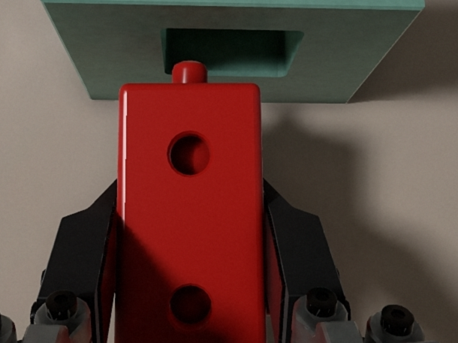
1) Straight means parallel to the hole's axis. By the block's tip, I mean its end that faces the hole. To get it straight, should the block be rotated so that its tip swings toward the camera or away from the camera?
Away from the camera
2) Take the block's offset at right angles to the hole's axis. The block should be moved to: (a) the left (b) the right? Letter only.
b
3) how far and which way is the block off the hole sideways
11 mm left
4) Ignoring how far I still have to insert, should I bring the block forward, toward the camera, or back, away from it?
I should bring it back.
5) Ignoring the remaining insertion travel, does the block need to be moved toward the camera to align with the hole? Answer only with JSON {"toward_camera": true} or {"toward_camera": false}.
{"toward_camera": false}
